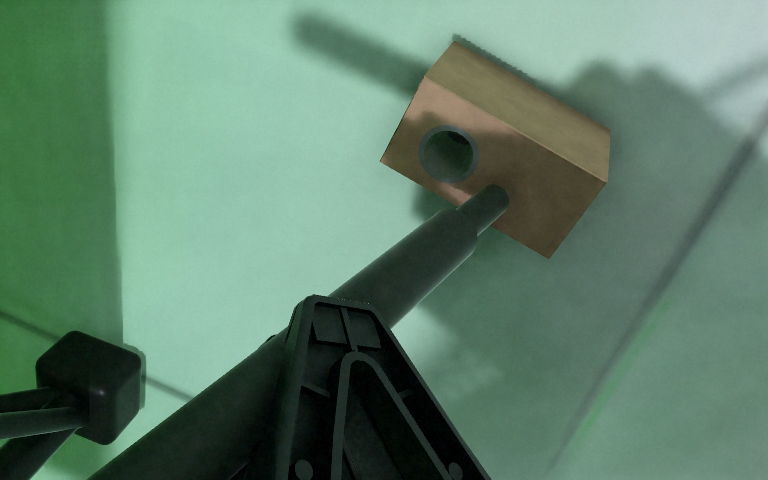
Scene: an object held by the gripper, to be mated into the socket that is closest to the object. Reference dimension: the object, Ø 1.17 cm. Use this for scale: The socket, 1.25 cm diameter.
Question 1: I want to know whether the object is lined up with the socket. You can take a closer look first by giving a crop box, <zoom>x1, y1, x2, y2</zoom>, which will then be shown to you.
<zoom>360, 40, 640, 320</zoom>
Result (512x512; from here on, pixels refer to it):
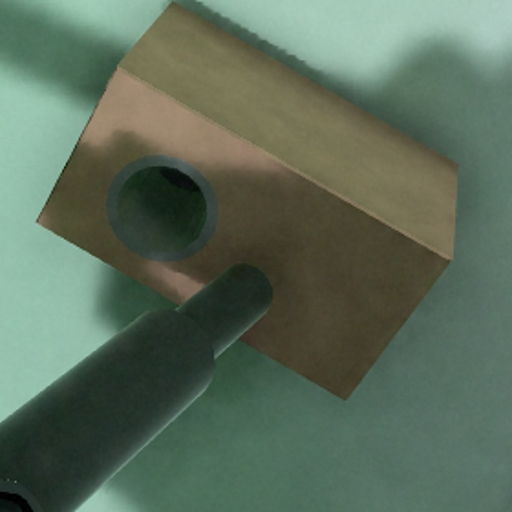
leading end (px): [247, 289]
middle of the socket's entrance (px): [161, 209]
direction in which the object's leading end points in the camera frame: [0.52, -0.38, 0.77]
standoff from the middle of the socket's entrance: 7.1 mm
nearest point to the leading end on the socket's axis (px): [150, 229]
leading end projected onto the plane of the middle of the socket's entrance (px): [255, 267]
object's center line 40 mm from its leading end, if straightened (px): [190, 445]

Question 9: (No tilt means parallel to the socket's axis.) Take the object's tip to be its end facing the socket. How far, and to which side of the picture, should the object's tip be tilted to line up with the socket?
15° to the left

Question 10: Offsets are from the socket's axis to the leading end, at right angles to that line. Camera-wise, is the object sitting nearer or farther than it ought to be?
farther

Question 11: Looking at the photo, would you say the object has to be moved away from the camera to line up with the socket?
No
